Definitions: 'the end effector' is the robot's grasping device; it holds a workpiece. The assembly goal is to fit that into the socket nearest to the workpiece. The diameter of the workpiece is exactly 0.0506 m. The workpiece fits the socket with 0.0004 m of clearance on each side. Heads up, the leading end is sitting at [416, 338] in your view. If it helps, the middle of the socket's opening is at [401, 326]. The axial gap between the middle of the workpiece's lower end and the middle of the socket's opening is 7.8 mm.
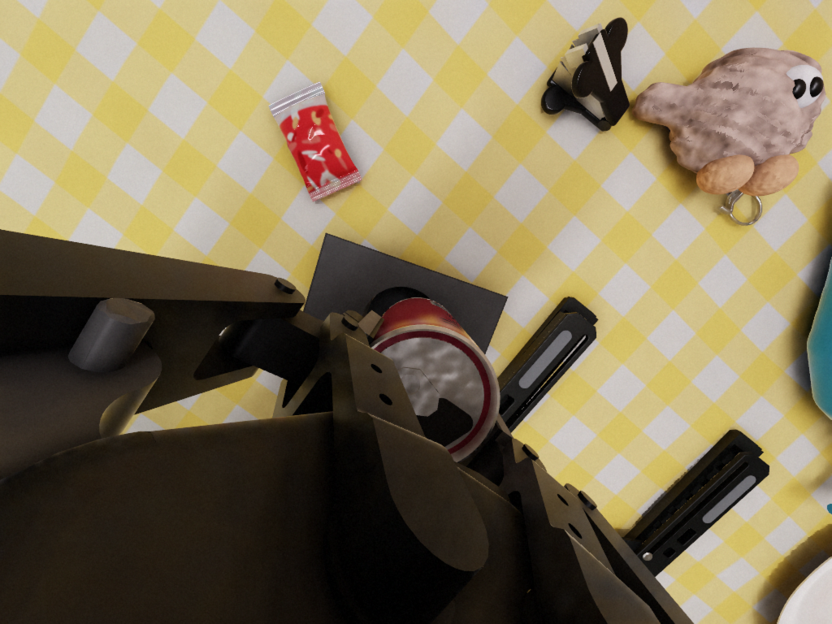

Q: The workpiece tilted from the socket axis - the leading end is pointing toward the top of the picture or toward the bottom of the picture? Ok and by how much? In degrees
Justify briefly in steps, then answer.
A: Leading end at [416, 338]
50 mm back along its center line: [419, 365]
If it were straight, that would be at [419, 366]
The difference has a component of 1.3 px toward the top of the picture
At about 2.15 px/mm, that's 1.3 / 2.15 = 0.6 mm
Its tail end leans asin(0.6 / 50) = 1° that way, so its leading end points toward the bottom of the picture
So: 1° down
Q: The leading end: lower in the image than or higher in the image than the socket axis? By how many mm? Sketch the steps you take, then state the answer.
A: Leading end at [416, 338], socket at [401, 326]
Gap along the axis ≈ 7.8 mm
Pushed straight in, it lands at [416, 335]
Its miss has a component of 8.1 px toward the bottom of the picture
Scale that way ≈ 1.52 px/mm
Offset = 8.1 / 1.52 = 5.3 mm
So: 5.3 mm lower
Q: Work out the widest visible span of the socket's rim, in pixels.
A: 81
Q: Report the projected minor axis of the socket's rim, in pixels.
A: 78
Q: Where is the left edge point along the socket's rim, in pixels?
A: [360, 327]
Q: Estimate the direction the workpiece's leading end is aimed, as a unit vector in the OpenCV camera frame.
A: [-0.02, -0.15, 0.99]
